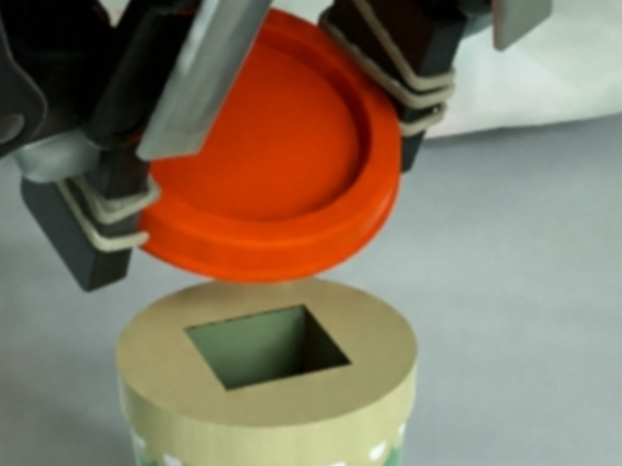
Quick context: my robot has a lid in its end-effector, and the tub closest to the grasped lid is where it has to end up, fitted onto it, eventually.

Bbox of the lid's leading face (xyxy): [65, 23, 397, 284]
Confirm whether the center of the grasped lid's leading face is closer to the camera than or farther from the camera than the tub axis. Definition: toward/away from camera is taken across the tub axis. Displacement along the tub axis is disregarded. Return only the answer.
Farther
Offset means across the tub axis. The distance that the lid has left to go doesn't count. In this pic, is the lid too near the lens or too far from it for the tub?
Too far
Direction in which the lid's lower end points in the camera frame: [-0.20, 0.56, 0.81]
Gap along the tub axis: 27.0 mm
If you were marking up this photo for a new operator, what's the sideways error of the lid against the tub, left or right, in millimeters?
Left, 4.1 mm
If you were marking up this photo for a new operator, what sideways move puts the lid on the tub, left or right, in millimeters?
Right, 4.1 mm
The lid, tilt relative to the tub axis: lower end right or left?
Left
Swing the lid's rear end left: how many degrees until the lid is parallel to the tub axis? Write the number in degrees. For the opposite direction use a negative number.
11.6
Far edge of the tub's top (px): [263, 274]
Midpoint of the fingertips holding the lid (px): [218, 198]
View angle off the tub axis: 59.7 degrees
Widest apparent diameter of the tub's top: 299 px
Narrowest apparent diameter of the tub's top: 151 px
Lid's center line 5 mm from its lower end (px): [240, 126]
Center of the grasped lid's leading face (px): [234, 148]
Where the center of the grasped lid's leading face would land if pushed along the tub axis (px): [238, 302]
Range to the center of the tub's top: 30.5 cm
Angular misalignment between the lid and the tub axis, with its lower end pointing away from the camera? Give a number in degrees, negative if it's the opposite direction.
24.5
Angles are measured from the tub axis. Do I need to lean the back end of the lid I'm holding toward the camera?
No.
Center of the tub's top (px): [266, 346]
